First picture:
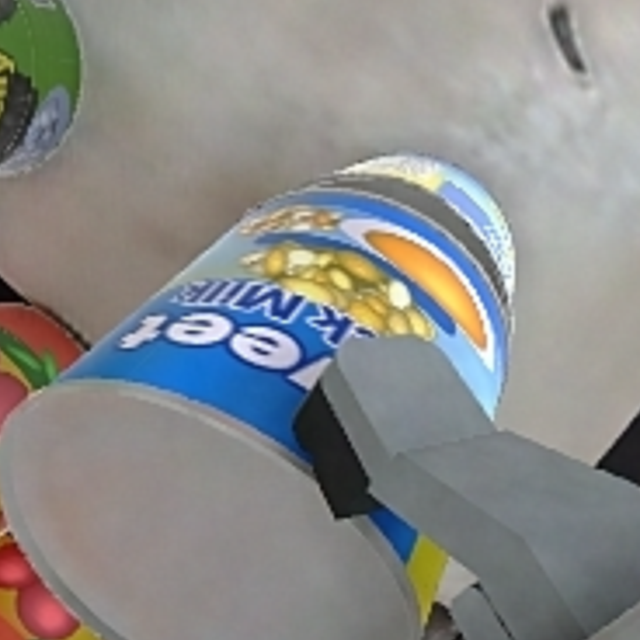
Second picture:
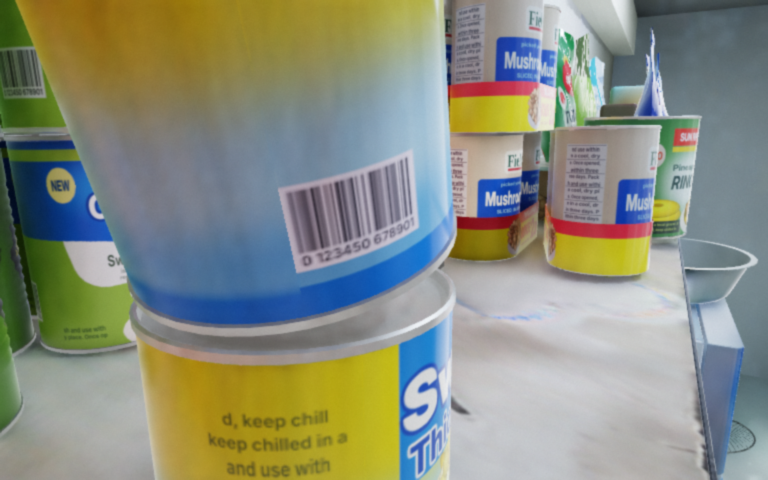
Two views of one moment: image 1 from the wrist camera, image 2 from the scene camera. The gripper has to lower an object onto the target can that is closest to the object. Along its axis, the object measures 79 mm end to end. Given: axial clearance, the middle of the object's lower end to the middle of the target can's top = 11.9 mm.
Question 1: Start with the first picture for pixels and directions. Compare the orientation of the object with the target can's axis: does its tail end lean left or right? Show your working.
Leading end at (349, 338)
50 mm back along its center line: (258, 474)
If it were straight, that would be at (283, 422)
The difference has a component of 29.4 px left
At about 5.45 px/mm, that's 29.4 / 5.45 = 5.4 mm
Its tail end leans asin(5.4 / 50) = 6° that way, so its leading end points right
=> left

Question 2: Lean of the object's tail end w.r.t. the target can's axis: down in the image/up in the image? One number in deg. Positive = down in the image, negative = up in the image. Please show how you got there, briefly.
Leading end at (349, 338)
50 mm back along its center line: (258, 474)
If it were straight, that would be at (283, 422)
The difference has a component of 59.8 px down in the image
At about 4.97 px/mm, that's 59.8 / 4.97 = 12.0 mm
Its tail end leans asin(12.0 / 50) = 14° that way, so its leading end points up in the image
=> 14
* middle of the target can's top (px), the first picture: (359, 323)
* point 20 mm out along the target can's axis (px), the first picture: (340, 349)
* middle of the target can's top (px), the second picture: (300, 284)
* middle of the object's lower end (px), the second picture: (298, 237)
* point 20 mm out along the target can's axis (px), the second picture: (295, 203)
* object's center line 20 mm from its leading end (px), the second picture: (281, 156)
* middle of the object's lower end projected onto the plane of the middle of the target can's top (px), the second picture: (301, 284)
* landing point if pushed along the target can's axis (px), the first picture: (359, 323)

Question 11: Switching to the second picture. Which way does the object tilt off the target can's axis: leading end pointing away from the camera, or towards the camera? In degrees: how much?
13° away
